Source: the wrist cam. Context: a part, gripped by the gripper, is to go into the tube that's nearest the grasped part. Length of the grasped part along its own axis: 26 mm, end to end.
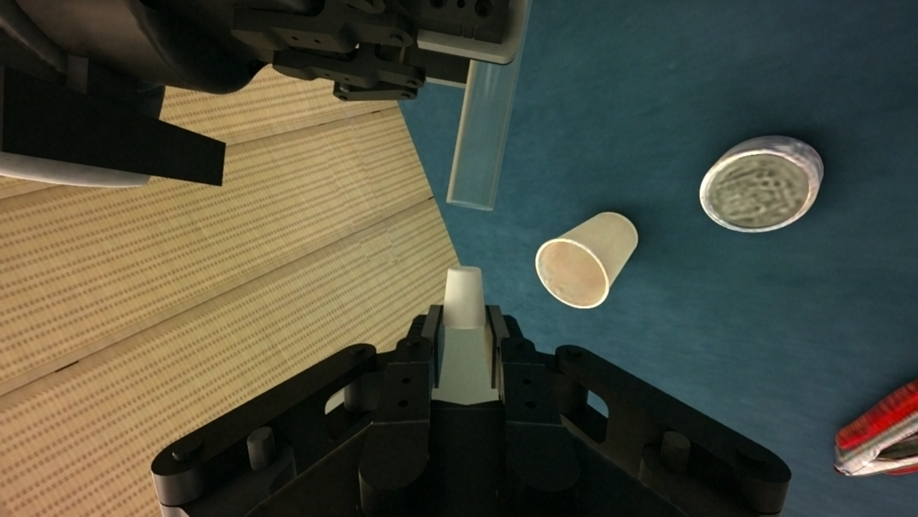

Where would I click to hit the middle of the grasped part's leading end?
(464, 268)
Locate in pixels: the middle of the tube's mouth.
(469, 206)
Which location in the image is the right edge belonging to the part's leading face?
(480, 268)
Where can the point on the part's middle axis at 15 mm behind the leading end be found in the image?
(464, 299)
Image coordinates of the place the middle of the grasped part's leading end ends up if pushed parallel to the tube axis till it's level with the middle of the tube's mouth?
(475, 208)
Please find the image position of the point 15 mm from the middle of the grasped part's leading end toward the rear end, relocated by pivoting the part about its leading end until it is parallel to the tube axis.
(458, 299)
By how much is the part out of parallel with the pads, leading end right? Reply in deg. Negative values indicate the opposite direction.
0
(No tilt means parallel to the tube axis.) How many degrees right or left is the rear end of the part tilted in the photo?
10° right.
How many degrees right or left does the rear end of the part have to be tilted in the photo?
10° left.
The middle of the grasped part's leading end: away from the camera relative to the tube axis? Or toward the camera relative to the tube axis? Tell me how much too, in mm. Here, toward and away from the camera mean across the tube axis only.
Hard to tell from this view: probably between 9.0 mm toward and 20.0 mm away. I'd look again from closer, or from another side.
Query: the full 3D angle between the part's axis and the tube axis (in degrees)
10
